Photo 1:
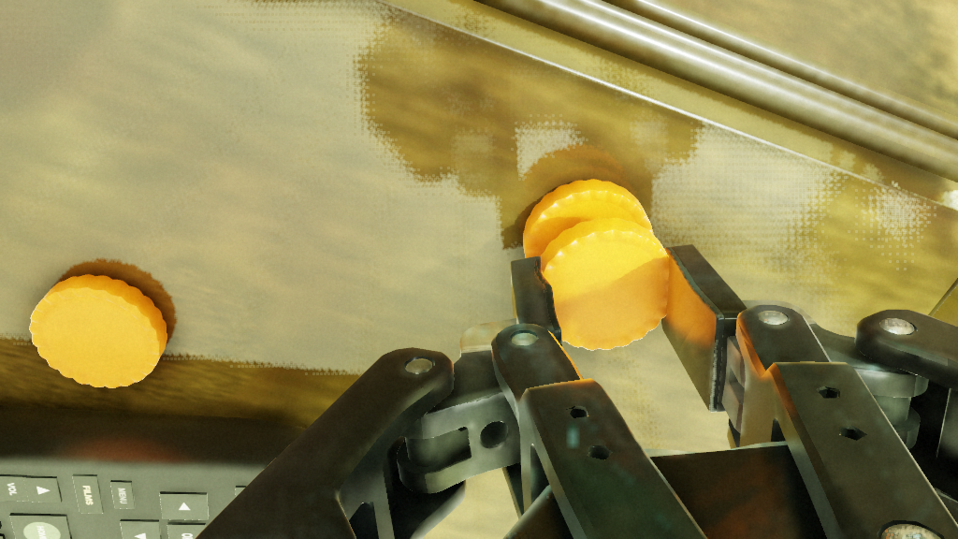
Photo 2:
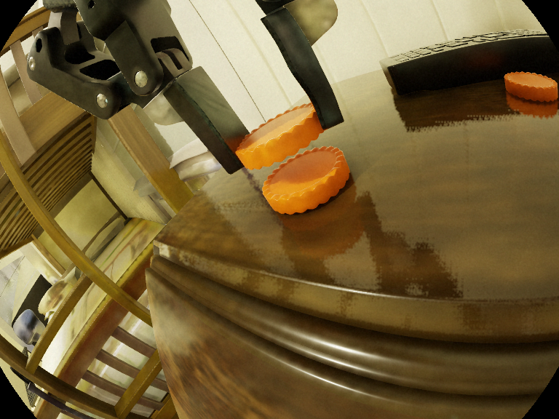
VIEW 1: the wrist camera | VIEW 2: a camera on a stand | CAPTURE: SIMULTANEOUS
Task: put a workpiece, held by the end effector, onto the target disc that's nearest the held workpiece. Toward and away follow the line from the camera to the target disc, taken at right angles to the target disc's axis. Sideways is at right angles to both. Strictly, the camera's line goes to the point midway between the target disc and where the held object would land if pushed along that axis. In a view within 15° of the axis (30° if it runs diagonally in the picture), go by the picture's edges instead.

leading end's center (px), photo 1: [600, 278]
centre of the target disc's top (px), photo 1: [589, 249]
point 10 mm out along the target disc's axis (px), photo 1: [597, 270]
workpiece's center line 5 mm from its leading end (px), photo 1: [604, 289]
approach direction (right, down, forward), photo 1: [-0.04, -0.51, 0.86]
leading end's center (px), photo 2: [284, 141]
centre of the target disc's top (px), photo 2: [300, 169]
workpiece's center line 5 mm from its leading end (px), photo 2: [277, 129]
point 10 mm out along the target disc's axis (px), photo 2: [287, 145]
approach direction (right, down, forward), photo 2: [0.47, 0.72, 0.50]
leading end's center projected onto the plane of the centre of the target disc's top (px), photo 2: [299, 167]
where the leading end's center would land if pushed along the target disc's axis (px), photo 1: [592, 254]

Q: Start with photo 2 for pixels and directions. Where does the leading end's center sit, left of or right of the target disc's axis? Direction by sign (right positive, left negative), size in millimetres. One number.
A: -0.2

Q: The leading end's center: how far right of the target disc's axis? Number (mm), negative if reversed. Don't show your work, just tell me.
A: -0.2

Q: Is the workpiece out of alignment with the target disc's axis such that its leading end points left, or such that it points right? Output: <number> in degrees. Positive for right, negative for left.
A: 1.0

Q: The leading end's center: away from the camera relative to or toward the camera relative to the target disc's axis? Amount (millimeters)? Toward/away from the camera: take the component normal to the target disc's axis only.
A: away, 1.7 mm

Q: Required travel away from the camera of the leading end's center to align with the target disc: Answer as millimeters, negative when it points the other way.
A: -1.7

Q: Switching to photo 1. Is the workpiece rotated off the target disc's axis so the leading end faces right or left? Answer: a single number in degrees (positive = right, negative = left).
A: -1.1

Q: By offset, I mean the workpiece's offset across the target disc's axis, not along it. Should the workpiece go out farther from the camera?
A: No

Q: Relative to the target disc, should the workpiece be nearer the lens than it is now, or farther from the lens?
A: Nearer
